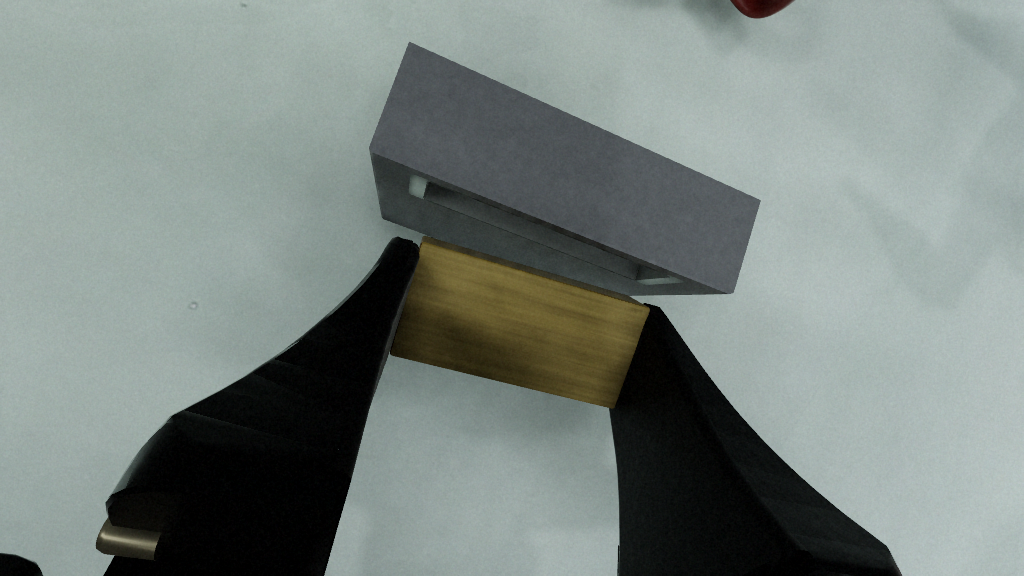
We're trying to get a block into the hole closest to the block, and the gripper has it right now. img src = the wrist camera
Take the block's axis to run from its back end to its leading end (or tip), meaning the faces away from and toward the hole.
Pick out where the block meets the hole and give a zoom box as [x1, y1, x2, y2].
[250, 50, 730, 530]
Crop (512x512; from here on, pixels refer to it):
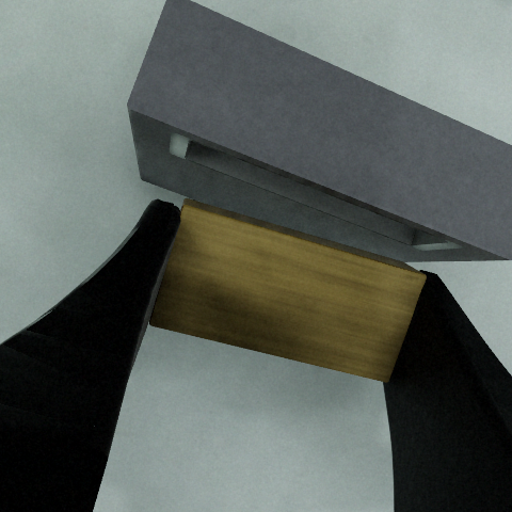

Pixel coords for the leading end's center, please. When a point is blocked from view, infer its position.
(305, 235)

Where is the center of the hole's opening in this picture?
(314, 199)

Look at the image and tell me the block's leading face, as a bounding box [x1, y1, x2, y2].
[182, 197, 428, 275]

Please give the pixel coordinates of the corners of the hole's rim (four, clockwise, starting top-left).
(189, 139), (449, 242), (411, 245), (184, 157)

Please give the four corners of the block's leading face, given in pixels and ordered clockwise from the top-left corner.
(184, 197), (404, 261), (428, 275), (182, 204)

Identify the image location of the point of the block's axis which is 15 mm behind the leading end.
(285, 296)

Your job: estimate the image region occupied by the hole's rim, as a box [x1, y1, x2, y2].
[184, 139, 449, 245]

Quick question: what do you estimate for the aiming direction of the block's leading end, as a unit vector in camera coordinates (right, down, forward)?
[0.30, -0.94, -0.15]

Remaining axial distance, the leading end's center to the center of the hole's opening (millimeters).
8.5 mm

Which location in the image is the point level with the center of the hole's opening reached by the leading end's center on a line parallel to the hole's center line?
(316, 201)

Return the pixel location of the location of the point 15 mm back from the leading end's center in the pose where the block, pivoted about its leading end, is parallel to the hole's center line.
(284, 297)

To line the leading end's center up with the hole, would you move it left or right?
left

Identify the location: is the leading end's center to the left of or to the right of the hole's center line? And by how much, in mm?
0.8 mm right

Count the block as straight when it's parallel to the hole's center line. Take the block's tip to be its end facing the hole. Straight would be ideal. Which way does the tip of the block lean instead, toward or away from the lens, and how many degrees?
Toward the lens, 14.2°
